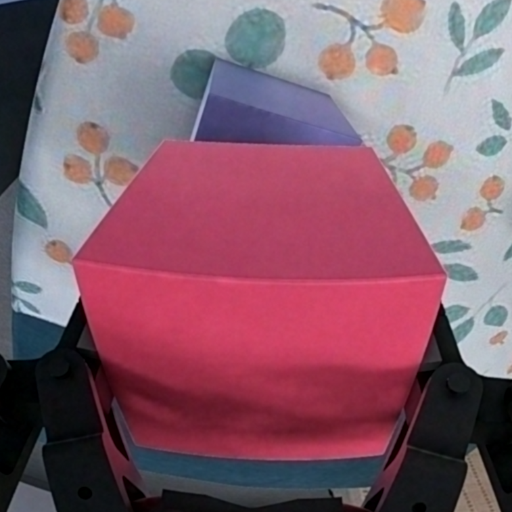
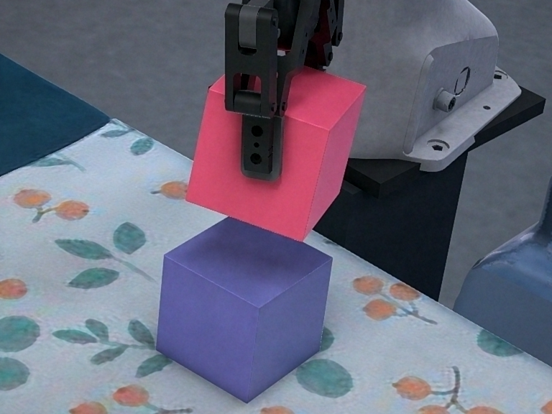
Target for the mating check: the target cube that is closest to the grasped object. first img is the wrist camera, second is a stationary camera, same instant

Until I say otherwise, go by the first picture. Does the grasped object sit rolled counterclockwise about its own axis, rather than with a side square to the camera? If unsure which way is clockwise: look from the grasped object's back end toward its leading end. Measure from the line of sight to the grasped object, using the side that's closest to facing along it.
Yes
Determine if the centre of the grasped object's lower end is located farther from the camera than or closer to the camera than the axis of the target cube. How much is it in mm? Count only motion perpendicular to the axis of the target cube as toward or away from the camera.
4.1 mm closer
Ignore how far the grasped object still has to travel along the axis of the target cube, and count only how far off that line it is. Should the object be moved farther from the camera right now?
Yes
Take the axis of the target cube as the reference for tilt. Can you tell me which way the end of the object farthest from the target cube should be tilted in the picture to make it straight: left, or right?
Right
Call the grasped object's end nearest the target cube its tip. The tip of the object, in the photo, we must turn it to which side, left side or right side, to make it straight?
left
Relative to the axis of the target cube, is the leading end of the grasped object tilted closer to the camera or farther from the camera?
Farther
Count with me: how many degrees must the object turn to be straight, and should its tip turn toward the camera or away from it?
4 degrees, toward the camera.
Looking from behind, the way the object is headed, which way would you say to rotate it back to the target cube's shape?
Clockwise.
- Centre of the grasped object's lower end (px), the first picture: (265, 235)
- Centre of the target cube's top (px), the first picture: (262, 188)
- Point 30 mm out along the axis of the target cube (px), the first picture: (267, 226)
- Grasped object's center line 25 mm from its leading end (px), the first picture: (263, 277)
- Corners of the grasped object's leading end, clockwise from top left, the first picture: (163, 139), (372, 145), (351, 306), (178, 300)
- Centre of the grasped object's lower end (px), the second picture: (263, 197)
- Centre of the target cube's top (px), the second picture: (249, 255)
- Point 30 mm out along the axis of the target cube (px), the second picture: (254, 212)
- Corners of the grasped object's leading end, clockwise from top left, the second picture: (228, 154), (339, 193), (302, 242), (184, 200)
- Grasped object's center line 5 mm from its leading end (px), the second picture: (265, 189)
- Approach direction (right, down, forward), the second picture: [-0.11, 0.83, 0.54]
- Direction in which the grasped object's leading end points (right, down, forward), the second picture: [-0.20, 0.86, 0.47]
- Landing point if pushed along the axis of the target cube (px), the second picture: (256, 256)
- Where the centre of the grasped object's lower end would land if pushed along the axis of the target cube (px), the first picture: (259, 180)
